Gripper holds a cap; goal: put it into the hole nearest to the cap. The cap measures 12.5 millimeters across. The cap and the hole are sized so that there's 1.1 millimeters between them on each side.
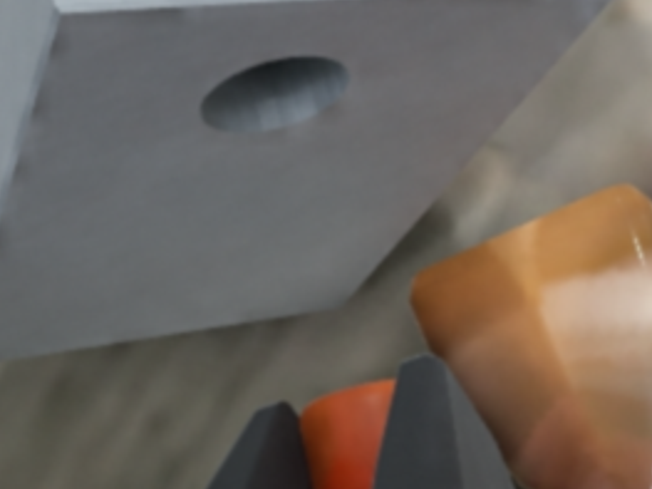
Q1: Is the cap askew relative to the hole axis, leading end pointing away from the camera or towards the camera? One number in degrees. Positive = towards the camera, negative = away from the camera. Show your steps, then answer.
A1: If it were straight, the cap would be seen about 77° from end-on
It's seen about 80° from end-on
Its rear end leans 80 - 77 = 3° away from the camera, so its leading end points towards the camera
Final answer: 3
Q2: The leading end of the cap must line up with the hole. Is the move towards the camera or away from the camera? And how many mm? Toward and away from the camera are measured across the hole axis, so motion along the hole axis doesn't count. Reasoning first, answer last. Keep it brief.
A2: Leading end at (364, 394), hole at (275, 96)
Gap along the axis ≈ 27.7 mm
Pushed straight in, it lands at (289, 127)
Its miss has a component of 33.6 px away from the camera
Scale that way ≈ 4.25 px/mm
Offset = 33.6 / 4.25 = 7.9 mm
Final answer: 7.9 mm towards
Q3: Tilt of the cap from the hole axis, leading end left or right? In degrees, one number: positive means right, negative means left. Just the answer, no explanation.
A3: 4
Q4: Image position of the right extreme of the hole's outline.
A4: (350, 75)
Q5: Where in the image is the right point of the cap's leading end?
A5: (431, 380)
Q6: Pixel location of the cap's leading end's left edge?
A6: (296, 409)
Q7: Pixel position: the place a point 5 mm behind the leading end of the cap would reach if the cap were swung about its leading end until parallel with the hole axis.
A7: (379, 449)
